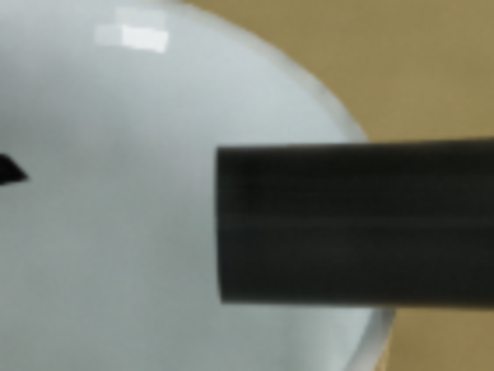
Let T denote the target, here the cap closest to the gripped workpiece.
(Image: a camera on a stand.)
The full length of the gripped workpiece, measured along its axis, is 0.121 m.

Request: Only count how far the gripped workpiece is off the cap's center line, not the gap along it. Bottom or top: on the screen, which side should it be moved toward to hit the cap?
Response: bottom
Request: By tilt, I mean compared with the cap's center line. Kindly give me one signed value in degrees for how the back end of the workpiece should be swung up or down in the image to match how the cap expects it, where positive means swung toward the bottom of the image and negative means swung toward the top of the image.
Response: +18.2°
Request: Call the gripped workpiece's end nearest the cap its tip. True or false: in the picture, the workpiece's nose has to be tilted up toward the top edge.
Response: True
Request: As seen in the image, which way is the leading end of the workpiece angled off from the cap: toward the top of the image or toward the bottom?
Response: bottom
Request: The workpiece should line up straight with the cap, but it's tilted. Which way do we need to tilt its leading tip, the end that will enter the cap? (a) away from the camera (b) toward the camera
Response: b
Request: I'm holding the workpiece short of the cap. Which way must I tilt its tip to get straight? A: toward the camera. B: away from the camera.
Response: A
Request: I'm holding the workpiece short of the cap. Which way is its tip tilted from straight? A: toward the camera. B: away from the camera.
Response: B
